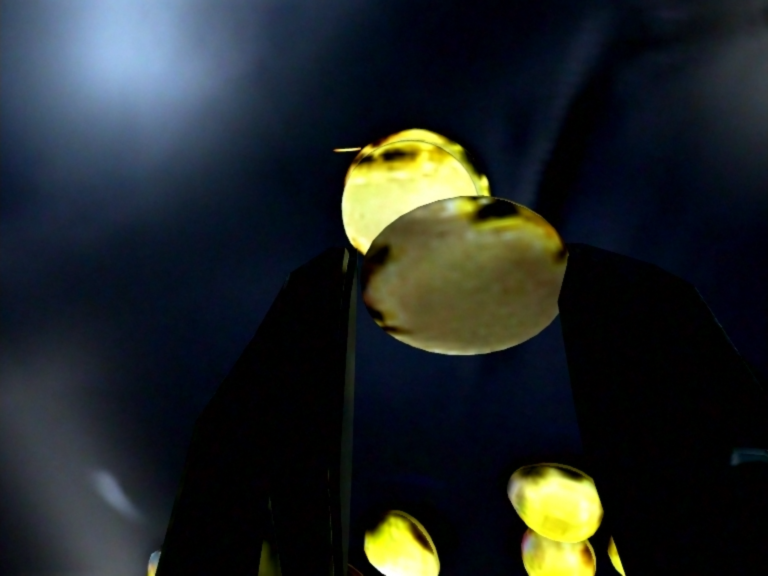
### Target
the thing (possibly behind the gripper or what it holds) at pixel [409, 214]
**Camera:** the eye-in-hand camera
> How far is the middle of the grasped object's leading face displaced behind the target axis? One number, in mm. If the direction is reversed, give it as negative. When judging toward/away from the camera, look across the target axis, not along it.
-12

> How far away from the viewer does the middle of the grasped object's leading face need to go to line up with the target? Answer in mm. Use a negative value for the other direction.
12

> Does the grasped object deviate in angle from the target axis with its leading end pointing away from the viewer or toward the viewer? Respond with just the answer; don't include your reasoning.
toward

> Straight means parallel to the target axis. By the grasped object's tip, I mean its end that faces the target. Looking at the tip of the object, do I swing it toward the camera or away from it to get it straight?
Away

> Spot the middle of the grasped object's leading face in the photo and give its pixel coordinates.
[466, 276]

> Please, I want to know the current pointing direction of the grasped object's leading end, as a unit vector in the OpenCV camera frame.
[0.09, -0.65, 0.75]

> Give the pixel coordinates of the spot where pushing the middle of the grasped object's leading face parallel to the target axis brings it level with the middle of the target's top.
[462, 170]
